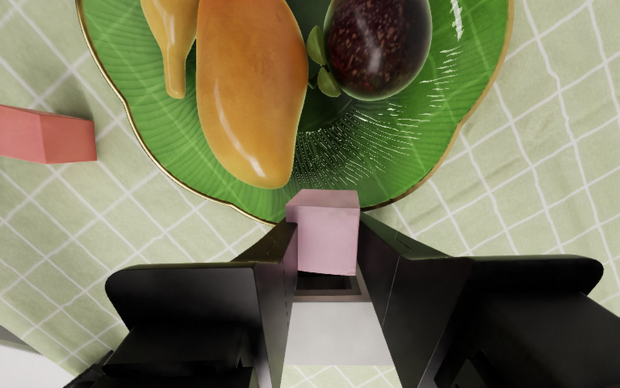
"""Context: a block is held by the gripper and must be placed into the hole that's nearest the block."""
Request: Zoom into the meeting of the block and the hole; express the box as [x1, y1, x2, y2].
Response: [260, 180, 460, 380]
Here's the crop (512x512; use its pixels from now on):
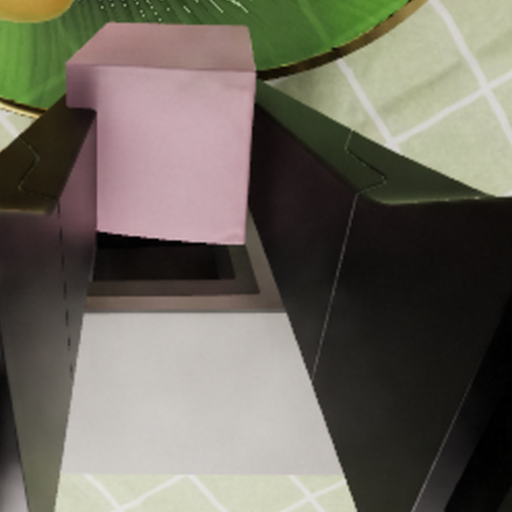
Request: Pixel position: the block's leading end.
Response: (166, 189)
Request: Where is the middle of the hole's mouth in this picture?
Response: (155, 228)
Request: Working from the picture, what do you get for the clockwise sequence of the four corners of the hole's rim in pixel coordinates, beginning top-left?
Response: (93, 190), (213, 189), (236, 280), (78, 281)
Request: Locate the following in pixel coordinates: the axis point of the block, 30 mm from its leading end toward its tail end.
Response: (166, 59)
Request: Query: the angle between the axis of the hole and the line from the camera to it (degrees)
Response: 54 degrees
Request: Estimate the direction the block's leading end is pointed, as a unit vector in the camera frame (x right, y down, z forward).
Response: [0.02, 0.97, 0.24]
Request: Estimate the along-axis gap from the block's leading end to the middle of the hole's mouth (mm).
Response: 18 mm
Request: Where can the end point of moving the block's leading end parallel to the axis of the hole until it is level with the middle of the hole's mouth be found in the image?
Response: (167, 261)
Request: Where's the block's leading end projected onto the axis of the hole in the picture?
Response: (153, 163)
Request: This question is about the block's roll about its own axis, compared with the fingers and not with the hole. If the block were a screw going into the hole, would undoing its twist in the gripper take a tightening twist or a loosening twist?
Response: It would take a loosening twist of 14 degrees.
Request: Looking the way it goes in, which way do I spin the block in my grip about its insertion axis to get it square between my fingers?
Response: Counterclockwise
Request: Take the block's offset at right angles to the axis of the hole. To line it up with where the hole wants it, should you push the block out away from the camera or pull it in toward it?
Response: Push out
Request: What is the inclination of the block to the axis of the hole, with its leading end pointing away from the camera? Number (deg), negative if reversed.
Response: 0
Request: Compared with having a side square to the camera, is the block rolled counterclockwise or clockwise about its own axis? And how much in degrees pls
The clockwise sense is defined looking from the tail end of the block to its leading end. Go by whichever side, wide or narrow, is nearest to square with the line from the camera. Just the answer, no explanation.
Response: clockwise, 8 degrees
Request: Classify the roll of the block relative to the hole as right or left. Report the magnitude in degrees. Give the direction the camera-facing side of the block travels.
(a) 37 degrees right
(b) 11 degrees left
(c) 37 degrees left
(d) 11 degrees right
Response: b
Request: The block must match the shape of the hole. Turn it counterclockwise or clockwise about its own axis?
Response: counterclockwise
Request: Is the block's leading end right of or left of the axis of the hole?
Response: right
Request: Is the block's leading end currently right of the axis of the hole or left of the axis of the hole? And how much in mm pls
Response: right, 3 mm
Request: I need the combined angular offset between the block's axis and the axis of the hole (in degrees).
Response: 1 degree
